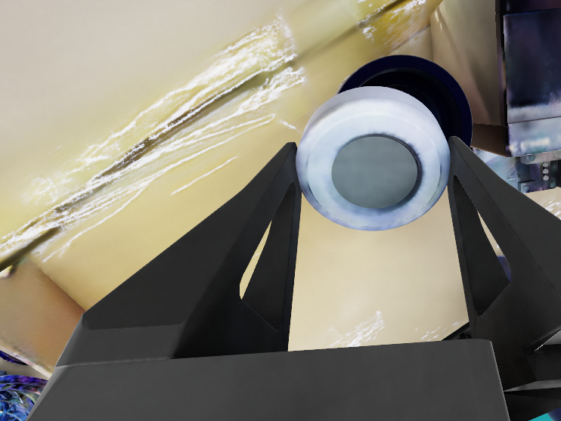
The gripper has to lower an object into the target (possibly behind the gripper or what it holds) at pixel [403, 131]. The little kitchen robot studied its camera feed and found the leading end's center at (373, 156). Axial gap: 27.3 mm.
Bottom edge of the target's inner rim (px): (402, 190)
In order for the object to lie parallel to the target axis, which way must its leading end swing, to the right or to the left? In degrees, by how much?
3 degrees left
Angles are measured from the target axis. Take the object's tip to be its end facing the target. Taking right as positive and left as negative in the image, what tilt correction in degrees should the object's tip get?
-3°
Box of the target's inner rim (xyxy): [341, 67, 461, 190]
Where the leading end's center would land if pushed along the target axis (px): (369, 149)
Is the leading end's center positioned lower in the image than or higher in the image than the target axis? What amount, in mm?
8.7 mm lower
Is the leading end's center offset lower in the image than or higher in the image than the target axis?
Lower
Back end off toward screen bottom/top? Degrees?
Toward screen bottom, 22°
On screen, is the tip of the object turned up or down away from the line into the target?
up
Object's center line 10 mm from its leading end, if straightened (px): (375, 160)
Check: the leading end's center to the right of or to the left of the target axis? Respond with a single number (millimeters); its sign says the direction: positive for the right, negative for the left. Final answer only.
-17.0
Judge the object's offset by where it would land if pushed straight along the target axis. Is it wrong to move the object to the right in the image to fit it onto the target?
No
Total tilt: 22 degrees
